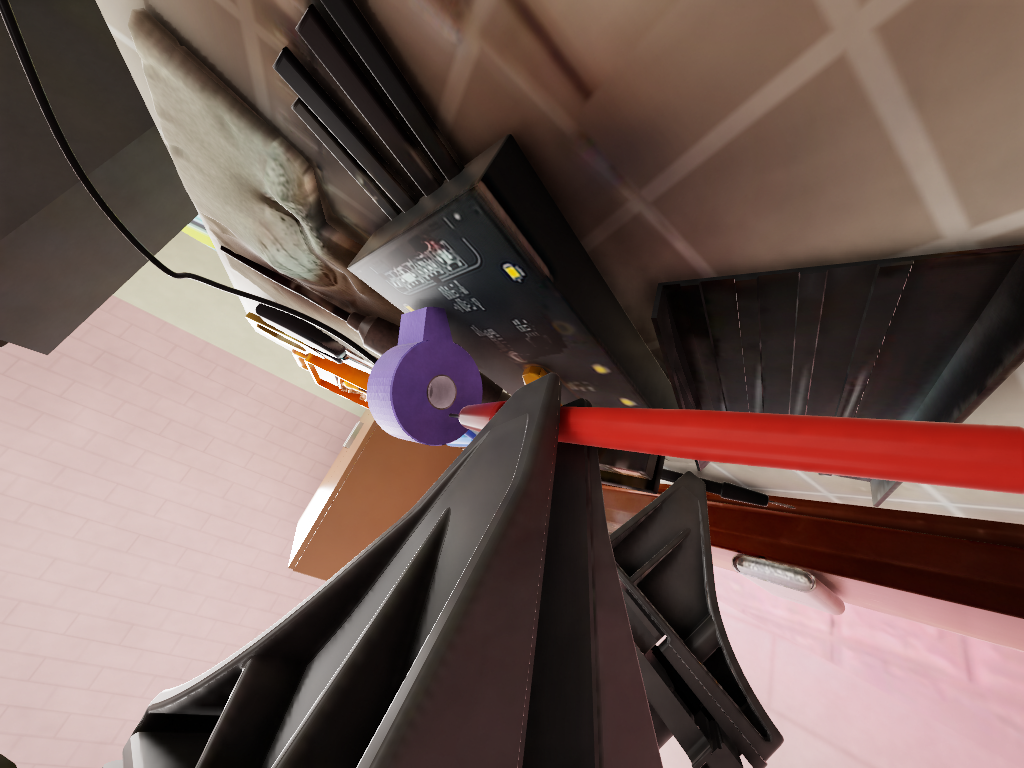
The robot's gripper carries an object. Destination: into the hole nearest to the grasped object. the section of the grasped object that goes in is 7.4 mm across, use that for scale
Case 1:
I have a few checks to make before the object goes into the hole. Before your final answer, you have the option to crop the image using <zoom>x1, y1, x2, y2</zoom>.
<zoom>400, 340, 540, 480</zoom>
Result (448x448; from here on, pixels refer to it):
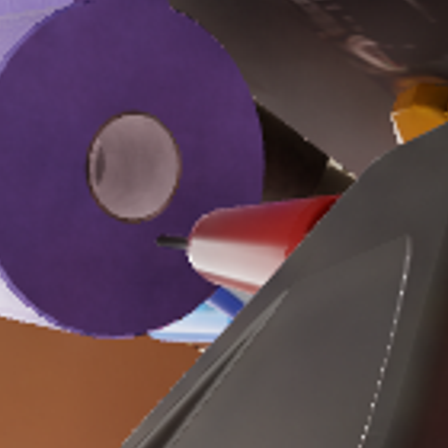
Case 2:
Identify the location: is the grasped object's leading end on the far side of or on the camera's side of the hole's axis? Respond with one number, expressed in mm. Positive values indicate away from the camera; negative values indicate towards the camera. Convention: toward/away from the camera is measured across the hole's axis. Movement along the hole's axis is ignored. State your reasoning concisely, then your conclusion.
Leading end at (155, 241), hole at (135, 166)
Gap along the axis ≈ 1.8 mm
Pushed straight in, it lands at (146, 239)
Its miss has a component of 17.8 px away from the camera
Scale that way ≈ 7.7 px/mm
Offset = 17.8 / 7.7 = 2.3 mm
Final answer: +2.3
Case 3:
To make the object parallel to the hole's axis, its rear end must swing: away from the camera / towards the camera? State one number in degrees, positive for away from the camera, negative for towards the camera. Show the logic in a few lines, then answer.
Leading end at (155, 241)
20 mm back along its center line: (251, 248)
If it were straight, that would be at (275, 254)
The difference has a component of 23.6 px towards the camera
At about 8.03 px/mm, that's 23.6 / 8.03 = 2.9 mm
Its rear end leans asin(2.9 / 20) = 8° that way, so its leading end points away from the camera
Final answer: +8
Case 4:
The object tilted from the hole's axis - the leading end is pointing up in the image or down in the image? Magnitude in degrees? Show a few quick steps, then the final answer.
Leading end at (155, 241)
20 mm back along its center line: (251, 248)
If it were straight, that would be at (275, 254)
The difference has a component of 5.0 px up in the image
At about 10.55 px/mm, that's 5.0 / 10.55 = 0.5 mm
Its rear end leans asin(0.5 / 20) = 1° that way, so its leading end points down in the image
Final answer: 1° down
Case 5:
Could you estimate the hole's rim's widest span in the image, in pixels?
104
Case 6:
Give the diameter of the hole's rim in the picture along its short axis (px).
88
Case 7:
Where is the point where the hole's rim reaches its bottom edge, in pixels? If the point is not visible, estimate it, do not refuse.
(130, 218)
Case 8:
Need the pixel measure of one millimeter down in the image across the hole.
9.2
